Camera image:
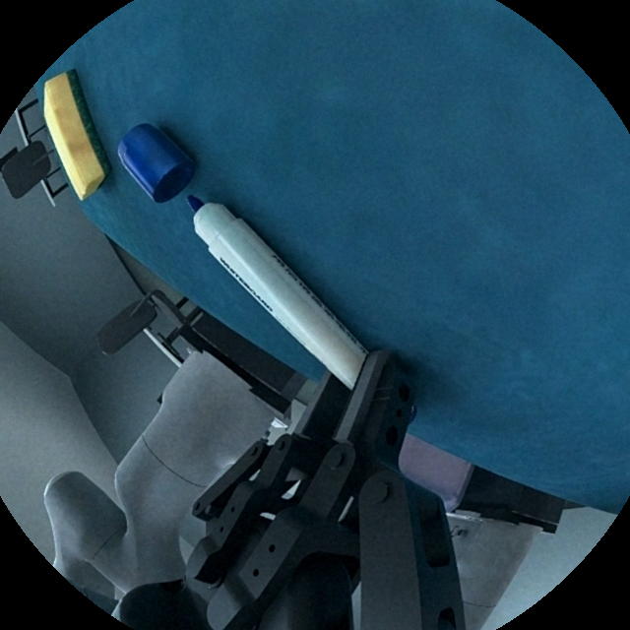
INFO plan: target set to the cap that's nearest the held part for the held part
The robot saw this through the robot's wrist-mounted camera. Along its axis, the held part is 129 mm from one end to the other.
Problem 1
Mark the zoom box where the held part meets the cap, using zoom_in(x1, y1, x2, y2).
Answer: zoom_in(140, 160, 260, 280)
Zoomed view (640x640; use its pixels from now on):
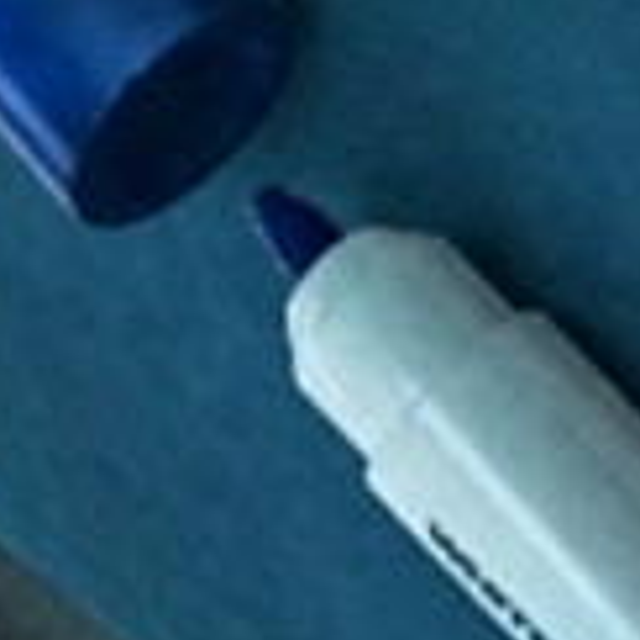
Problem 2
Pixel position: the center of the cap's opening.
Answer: (189, 122)
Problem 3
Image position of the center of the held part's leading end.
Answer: (261, 195)
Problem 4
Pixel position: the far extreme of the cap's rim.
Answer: (218, 152)
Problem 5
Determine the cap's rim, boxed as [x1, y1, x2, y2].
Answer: [106, 41, 270, 201]
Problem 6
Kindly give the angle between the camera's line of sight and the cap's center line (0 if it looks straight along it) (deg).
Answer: 62°
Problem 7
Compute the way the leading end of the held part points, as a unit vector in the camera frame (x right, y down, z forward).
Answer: [-0.67, -0.69, -0.26]
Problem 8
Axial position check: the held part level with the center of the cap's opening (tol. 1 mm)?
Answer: No
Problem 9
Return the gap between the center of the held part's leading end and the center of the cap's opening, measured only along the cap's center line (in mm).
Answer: 7.1 mm
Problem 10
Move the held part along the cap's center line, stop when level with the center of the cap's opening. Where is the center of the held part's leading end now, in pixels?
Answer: (201, 131)
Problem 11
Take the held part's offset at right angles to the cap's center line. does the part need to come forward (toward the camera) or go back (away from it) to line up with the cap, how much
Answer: forward, 2.3 mm
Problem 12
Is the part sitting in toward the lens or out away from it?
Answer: out
